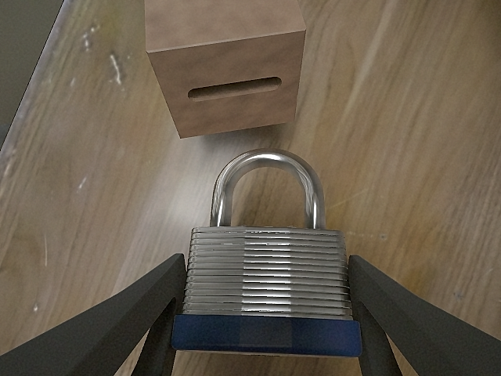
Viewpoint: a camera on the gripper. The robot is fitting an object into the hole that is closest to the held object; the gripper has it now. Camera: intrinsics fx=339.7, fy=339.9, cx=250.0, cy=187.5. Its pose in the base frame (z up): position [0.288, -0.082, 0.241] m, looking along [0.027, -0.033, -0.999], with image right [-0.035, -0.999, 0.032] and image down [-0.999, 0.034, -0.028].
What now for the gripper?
Tilt the object's rear end 11° to the right and 2° further from the camera, pivoting on its leading end. Shift the object 9 mm to the left. Then slide it straight in.
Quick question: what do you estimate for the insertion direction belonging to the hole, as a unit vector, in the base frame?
[0.90, 0.11, -0.42]
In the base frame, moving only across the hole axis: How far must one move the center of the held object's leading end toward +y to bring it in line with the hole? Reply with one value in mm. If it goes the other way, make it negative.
9
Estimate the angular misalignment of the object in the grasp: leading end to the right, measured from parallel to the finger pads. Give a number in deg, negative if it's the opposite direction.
1
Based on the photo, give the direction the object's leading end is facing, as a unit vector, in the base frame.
[0.90, -0.08, -0.43]
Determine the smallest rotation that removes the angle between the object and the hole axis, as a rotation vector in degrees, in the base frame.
[5, -1, 10]
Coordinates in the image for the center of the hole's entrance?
(235, 89)
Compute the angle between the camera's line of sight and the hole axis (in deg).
48
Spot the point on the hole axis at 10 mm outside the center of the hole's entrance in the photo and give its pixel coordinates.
(238, 106)
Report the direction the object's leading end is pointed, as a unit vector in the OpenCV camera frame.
[0.04, -0.89, 0.46]
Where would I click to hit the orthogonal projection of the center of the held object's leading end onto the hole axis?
(246, 153)
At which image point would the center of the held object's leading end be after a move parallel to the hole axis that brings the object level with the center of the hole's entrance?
(254, 85)
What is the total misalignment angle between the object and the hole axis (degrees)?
11
